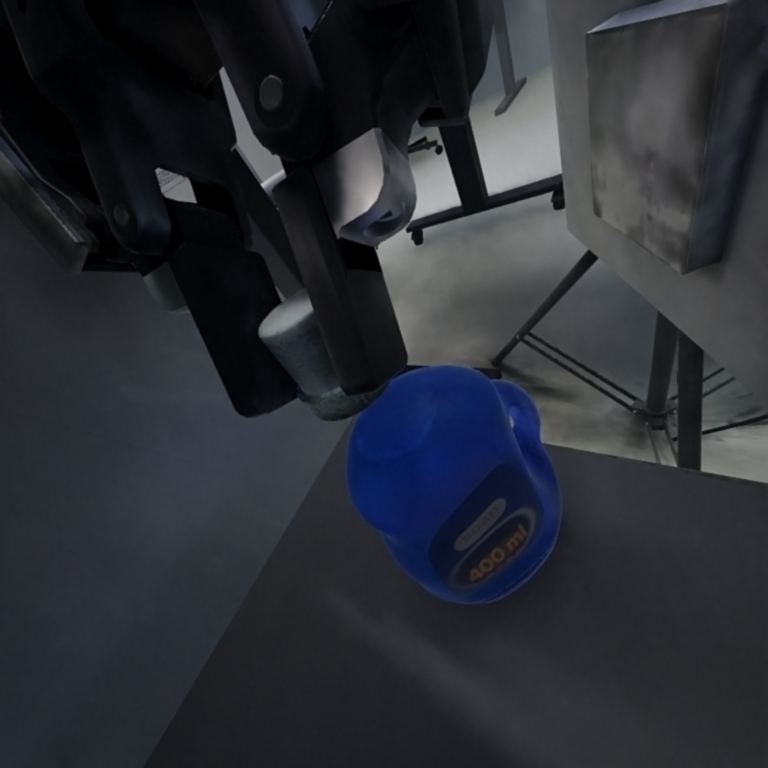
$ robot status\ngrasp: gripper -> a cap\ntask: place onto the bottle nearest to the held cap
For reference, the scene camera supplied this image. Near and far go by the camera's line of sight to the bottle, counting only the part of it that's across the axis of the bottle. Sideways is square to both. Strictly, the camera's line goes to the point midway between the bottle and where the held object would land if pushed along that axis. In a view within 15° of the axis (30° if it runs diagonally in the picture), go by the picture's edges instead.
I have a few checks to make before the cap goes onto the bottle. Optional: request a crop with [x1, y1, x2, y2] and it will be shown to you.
[230, 270, 470, 510]
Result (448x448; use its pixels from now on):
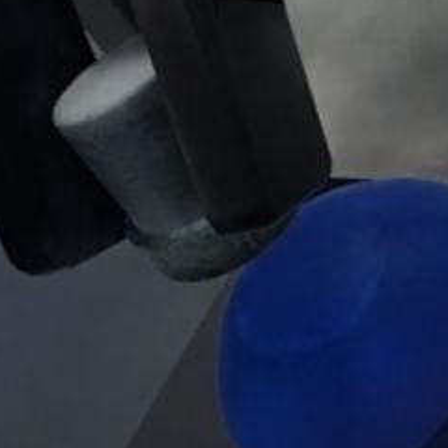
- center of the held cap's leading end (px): (228, 211)
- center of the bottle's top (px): (314, 235)
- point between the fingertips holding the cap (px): (180, 224)
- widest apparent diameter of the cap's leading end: 181 px
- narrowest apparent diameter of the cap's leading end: 96 px
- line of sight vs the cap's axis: 58°
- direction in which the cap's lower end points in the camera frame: [0.46, 0.67, 0.58]
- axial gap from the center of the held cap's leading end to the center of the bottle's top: 9 mm
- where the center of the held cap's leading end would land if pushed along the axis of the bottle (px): (258, 247)
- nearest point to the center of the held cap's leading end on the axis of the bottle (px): (287, 196)
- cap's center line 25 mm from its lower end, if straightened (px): (115, 73)
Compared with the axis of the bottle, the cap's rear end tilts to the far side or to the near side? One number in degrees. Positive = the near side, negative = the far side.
-3
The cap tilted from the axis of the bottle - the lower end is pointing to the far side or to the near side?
near side
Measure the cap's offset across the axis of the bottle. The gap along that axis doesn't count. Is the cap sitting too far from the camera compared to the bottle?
Yes
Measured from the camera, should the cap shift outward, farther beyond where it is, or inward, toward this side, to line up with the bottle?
Inward
